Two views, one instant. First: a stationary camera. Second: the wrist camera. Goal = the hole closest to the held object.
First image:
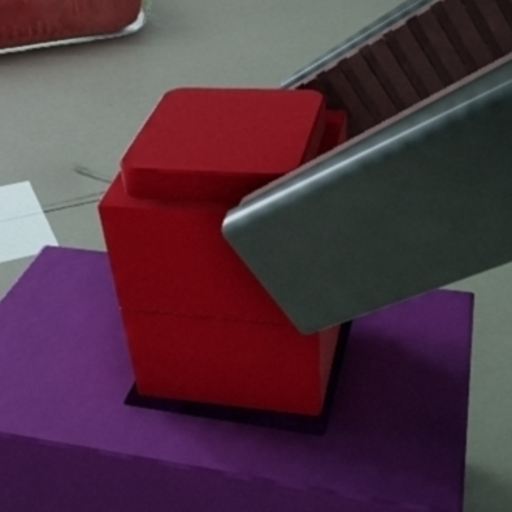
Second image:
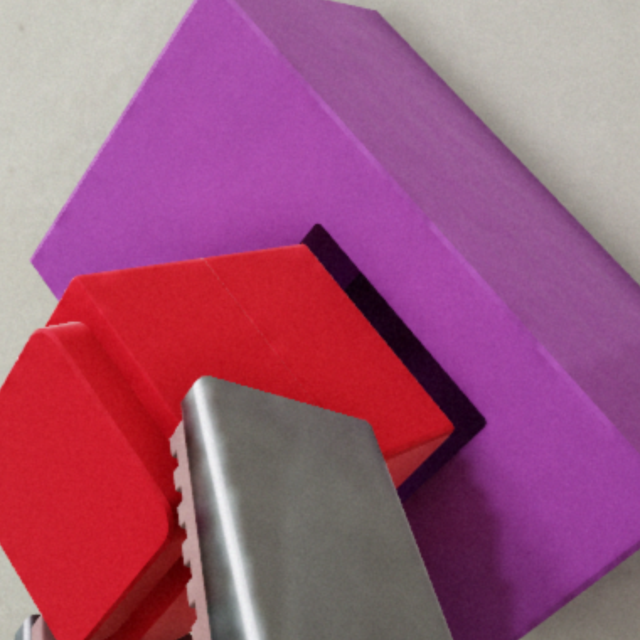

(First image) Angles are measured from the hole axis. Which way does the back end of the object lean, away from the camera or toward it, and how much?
Toward the camera, 3 degrees.

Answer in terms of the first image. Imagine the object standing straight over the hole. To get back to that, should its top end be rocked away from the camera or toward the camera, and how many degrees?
Away from the camera, 3 degrees.

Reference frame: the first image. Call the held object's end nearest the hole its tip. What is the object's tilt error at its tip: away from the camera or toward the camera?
The tip is off by 3° away from the camera.

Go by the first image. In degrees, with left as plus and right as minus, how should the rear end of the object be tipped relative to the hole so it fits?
-3°

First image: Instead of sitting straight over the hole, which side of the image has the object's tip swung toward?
Right
